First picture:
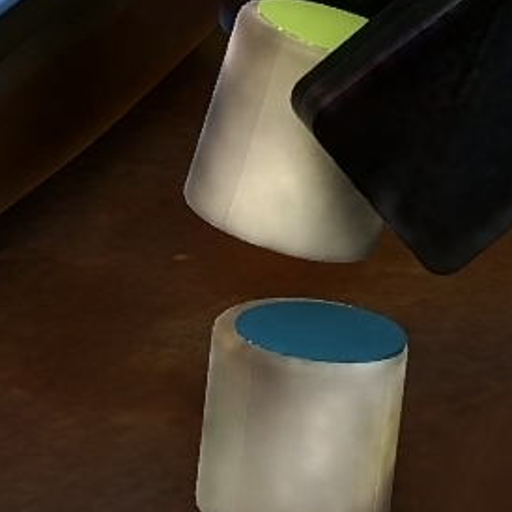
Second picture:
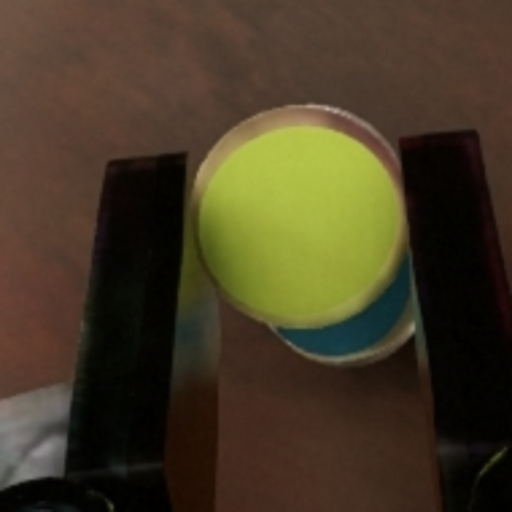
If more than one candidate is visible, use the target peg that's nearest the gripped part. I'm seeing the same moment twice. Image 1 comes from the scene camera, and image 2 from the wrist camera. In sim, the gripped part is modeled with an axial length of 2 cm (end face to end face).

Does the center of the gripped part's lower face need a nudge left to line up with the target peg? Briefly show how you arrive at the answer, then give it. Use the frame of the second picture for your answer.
Leading end at [309, 204], target peg at [339, 266]
Gap along the axis ≈ 10.7 mm
Pushed straight on, it lands at [315, 218]
Its miss has a component of 24.3 px left
Scale that way ≈ 10.14 px/mm
Offset = 24.3 / 10.14 = 2.4 mm
Answer: No

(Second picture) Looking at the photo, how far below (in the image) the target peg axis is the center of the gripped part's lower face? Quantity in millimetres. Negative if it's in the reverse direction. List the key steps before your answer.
Leading end at [309, 204], target peg at [339, 266]
Gap along the axis ≈ 10.7 mm
Pushed straight on, it lands at [315, 218]
Its miss has a component of 47.7 px up in the image
Scale that way ≈ 10.09 px/mm
Offset = 47.7 / 10.09 = 4.7 mm
Answer: -4.7

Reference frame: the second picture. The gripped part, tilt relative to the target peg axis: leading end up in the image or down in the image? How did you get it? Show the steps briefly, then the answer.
Leading end at [309, 204]
10 mm back along its center line: [304, 211]
If it were straight, that would be at [303, 188]
The difference has a component of 22.4 px down in the image
At about 11.35 px/mm, that's 22.4 / 11.35 = 2.0 mm
Its tail end leans asin(2.0 / 10) = 12° that way, so its leading end points up in the image
Answer: Up
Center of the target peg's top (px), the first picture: [311, 326]
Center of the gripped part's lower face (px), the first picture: [277, 226]
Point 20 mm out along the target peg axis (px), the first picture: [332, 123]
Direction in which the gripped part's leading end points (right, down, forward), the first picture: [-0.28, 0.93, 0.25]
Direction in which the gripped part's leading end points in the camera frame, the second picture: [0.04, -0.05, 1.00]
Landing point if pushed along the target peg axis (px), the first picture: [266, 335]

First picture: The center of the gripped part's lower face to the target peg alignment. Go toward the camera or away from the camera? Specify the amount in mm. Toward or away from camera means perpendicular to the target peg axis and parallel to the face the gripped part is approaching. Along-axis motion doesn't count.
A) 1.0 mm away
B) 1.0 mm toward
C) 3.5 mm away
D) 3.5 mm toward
C

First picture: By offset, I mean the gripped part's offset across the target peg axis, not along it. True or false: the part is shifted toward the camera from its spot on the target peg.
True
